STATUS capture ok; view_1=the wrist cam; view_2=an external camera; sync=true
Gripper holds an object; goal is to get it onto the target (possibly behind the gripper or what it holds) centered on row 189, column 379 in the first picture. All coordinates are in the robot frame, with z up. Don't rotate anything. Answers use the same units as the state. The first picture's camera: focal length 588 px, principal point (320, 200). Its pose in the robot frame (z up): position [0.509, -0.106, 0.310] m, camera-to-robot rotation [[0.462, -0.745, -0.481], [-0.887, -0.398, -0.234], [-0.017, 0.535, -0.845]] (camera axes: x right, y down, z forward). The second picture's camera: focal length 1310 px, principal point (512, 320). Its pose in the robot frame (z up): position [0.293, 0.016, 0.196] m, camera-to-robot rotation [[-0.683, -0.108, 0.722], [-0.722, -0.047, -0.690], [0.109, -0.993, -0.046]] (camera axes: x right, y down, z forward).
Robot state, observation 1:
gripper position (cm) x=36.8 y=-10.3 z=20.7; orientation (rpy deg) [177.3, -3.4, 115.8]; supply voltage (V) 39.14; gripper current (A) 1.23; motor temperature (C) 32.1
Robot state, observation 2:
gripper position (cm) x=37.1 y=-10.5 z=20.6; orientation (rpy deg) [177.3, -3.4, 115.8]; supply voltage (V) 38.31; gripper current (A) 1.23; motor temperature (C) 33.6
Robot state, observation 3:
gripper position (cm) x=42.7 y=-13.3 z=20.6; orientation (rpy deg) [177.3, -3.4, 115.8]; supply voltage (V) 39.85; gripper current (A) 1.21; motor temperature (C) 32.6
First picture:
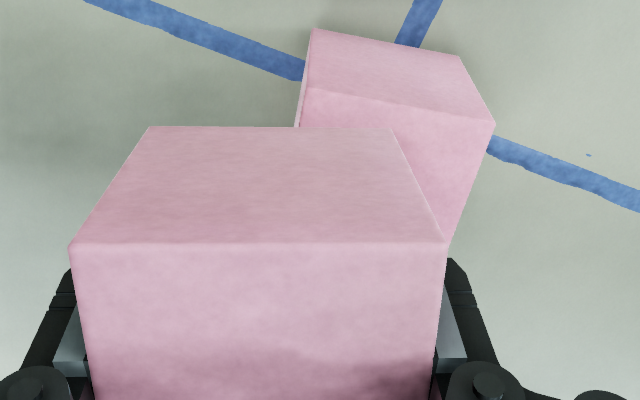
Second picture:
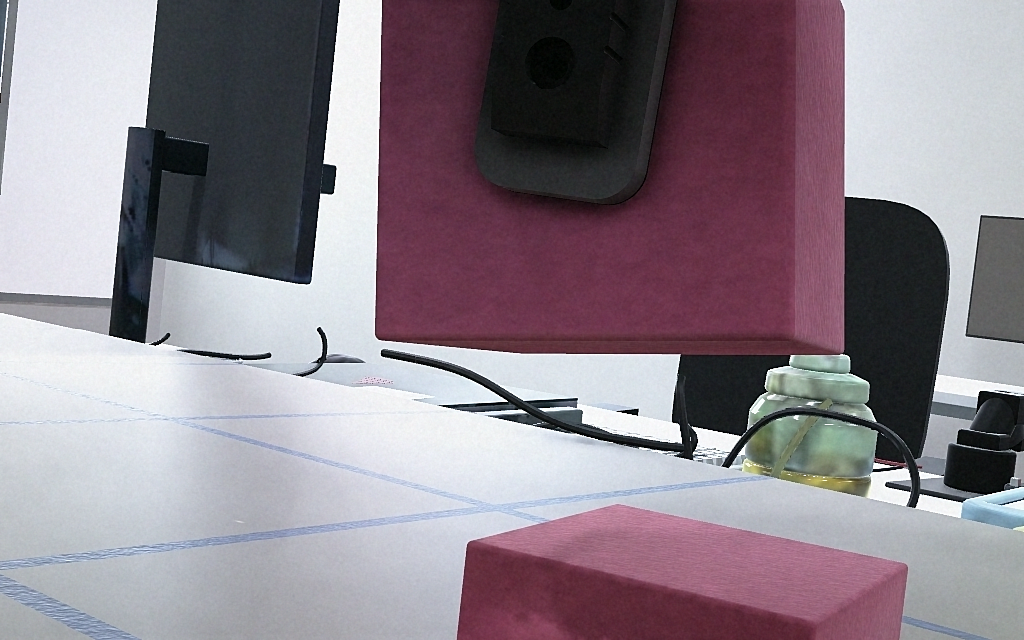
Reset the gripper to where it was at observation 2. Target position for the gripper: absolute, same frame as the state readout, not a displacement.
x=37.1 y=-10.5 z=20.6

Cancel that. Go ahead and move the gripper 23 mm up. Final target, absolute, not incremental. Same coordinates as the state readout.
x=42.7 y=-13.3 z=22.9

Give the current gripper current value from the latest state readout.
1.21 A

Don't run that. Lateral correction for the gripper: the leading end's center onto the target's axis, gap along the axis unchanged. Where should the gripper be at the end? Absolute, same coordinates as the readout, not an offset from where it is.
x=43.4 y=-16.4 z=20.6
